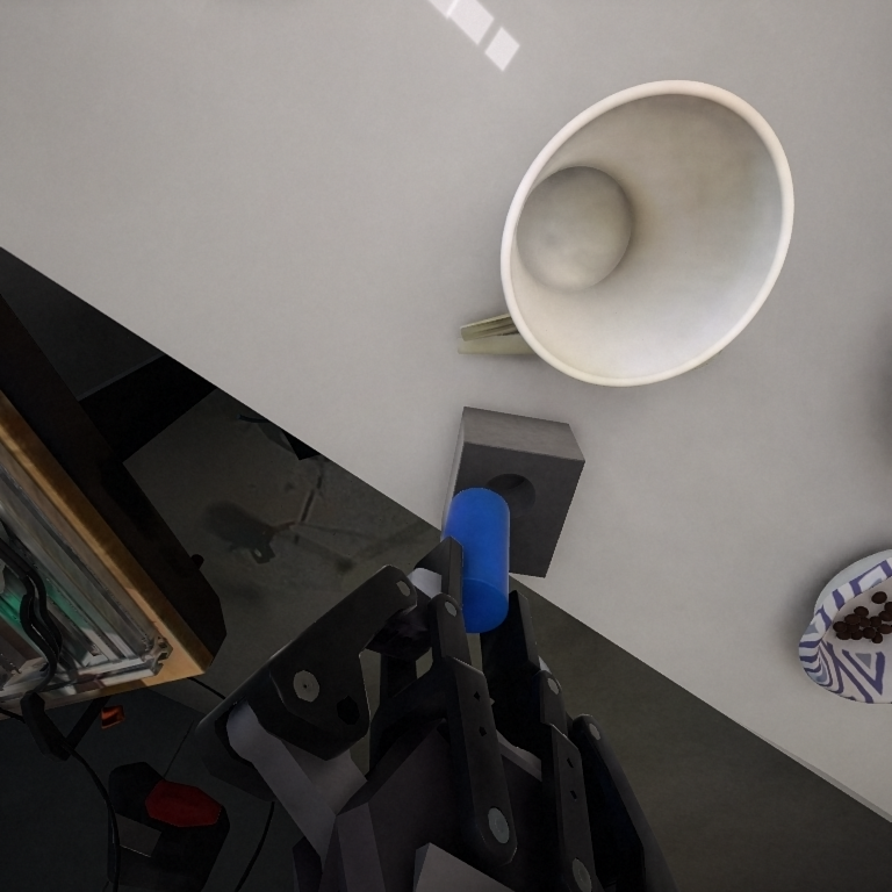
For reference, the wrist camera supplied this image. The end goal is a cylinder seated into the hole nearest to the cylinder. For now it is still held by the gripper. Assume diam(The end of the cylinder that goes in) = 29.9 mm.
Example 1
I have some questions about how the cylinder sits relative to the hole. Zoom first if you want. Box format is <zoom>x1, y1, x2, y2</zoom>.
<zoom>300, 390, 580, 670</zoom>
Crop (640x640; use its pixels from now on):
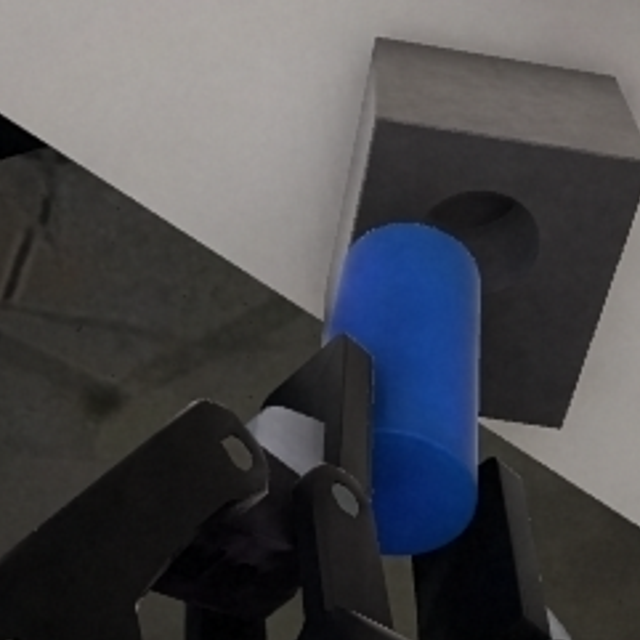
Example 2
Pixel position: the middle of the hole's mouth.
(477, 243)
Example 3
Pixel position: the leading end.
(409, 280)
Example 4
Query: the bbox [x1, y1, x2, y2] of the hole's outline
[415, 190, 540, 294]
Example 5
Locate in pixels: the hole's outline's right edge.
(540, 238)
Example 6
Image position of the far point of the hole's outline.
(481, 294)
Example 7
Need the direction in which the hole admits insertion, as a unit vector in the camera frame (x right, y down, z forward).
[0.03, -0.46, 0.89]
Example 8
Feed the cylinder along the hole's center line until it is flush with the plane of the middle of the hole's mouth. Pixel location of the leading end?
(405, 196)
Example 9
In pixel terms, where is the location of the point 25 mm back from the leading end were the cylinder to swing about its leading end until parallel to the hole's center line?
(413, 355)
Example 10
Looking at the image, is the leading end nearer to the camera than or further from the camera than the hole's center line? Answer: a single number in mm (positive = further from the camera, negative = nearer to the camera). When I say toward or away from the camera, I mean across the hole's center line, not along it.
-15
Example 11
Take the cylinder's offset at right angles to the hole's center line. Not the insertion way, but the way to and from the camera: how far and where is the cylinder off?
15 mm too close to the camera
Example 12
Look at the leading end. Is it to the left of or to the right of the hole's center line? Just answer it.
left
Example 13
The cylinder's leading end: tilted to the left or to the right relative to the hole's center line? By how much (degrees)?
5 deg right
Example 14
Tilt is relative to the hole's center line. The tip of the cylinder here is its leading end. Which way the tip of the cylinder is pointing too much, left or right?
It points too much to the right.
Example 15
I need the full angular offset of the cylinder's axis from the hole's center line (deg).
5
